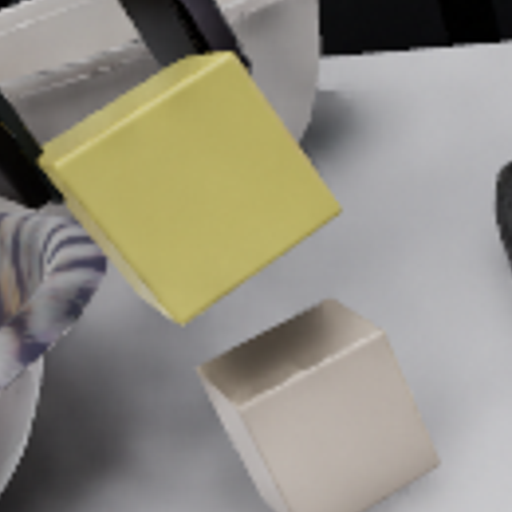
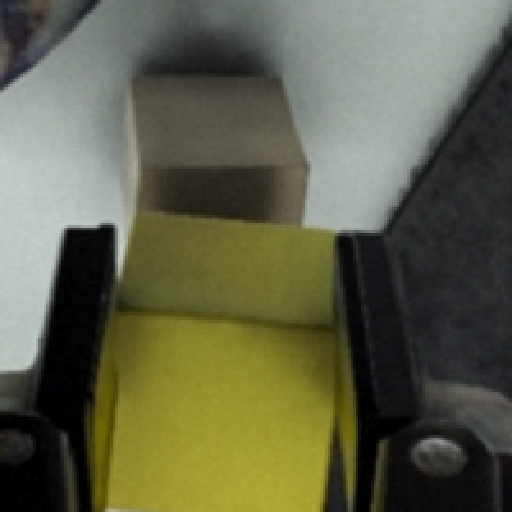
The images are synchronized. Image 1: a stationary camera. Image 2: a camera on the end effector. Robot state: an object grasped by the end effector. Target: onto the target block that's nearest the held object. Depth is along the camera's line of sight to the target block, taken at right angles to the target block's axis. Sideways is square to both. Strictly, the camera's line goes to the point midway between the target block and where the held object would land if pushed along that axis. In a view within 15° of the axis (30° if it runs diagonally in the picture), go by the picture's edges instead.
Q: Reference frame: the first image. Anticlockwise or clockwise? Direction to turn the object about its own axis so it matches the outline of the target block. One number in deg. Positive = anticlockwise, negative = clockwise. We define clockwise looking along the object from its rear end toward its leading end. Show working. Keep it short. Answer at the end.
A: Across its leading end, its midline runs from (159, 314) to (316, 204)
Matched to the target block, that would run from (160, 314) to (315, 204)
So it's rolled about 1° clockwise
=> 1
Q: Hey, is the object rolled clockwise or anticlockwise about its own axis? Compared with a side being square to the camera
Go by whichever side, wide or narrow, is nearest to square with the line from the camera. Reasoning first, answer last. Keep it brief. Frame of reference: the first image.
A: Across its leading end, its midline runs from (159, 314) to (316, 204)
Square to the camera, that would run from (157, 311) to (319, 205)
So it's rolled about 9° anticlockwise
=> Anticlockwise
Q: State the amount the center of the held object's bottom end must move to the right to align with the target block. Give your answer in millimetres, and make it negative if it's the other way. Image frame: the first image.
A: 1.3
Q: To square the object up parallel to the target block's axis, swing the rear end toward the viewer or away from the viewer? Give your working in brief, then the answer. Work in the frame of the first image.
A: If it were straight, the object would be seen about 70° from end-on
It's seen about 76° from end-on
Its rear end leans 76 - 70 = 6° away from the viewer, so its leading end points toward the viewer
=> Toward
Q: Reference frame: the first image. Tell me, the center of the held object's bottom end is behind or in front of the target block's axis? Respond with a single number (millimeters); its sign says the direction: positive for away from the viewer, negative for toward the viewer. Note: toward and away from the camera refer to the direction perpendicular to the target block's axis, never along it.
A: -2.2
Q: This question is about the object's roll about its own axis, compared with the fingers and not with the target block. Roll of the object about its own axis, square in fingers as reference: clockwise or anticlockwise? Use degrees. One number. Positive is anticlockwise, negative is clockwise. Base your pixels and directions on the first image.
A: -6
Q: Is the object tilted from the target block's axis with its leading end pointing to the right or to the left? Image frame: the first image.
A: Right
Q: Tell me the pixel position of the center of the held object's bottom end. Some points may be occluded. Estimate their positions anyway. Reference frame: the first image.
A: (239, 257)
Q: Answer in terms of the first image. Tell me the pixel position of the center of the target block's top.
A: (287, 347)
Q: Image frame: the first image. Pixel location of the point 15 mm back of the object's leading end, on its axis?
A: (183, 177)
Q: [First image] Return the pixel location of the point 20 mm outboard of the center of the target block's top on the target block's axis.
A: (241, 240)
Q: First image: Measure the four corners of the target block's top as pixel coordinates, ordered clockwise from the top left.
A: (191, 367), (331, 294), (386, 327), (236, 408)
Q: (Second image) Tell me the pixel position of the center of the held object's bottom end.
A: (225, 310)
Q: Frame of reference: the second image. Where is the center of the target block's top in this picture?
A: (220, 226)
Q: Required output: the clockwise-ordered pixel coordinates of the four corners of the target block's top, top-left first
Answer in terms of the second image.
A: (138, 166), (312, 165), (297, 283), (129, 286)
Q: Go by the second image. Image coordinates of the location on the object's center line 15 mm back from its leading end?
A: (225, 365)
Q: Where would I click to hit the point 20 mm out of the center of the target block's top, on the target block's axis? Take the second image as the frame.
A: (240, 306)
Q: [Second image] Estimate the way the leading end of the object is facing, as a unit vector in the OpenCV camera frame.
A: [0.02, -0.23, 0.97]
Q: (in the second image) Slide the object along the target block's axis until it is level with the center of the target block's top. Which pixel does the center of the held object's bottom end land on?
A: (207, 236)
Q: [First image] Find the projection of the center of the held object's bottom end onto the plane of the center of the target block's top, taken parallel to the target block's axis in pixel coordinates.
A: (282, 355)
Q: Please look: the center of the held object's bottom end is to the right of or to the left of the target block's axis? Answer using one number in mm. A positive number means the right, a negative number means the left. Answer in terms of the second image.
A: -2.2
